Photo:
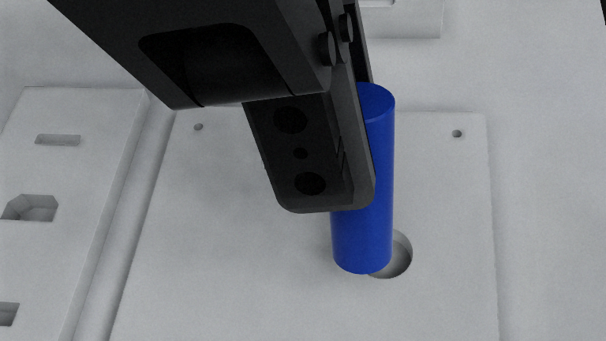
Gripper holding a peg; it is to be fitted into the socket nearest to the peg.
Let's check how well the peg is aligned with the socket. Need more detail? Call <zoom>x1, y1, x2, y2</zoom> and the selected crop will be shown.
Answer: <zoom>280, 161, 460, 341</zoom>
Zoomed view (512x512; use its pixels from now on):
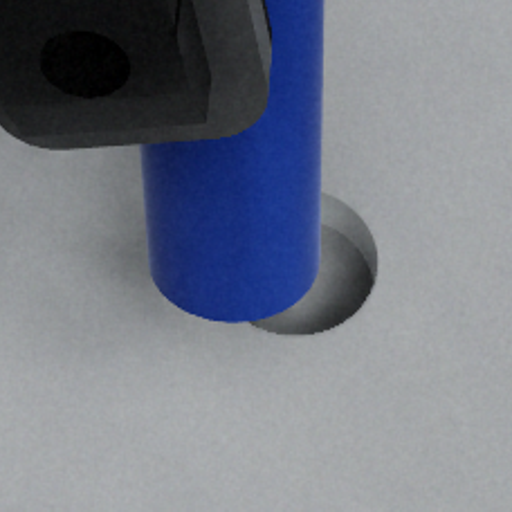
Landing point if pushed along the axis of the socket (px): (238, 334)
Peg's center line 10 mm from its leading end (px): (231, 185)
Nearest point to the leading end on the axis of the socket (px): (294, 179)
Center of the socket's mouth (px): (293, 258)
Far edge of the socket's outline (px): (291, 186)
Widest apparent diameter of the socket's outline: 165 px
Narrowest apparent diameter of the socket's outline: 146 px
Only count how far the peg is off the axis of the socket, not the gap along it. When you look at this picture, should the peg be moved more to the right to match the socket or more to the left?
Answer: right
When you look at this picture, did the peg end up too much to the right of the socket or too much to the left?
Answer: left
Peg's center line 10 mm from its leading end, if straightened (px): (230, 209)
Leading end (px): (233, 259)
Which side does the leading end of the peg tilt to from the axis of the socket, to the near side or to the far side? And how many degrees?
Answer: Near side, 15.3°
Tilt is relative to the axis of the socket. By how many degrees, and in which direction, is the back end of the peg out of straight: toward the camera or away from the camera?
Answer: 15.3°, away from the camera
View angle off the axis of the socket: 26.9°
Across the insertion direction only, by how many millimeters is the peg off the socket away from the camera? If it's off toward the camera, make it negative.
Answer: -8.6 mm
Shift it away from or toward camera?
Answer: Away
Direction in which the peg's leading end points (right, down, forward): [0.08, 0.76, 0.64]
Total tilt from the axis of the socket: 15.3°
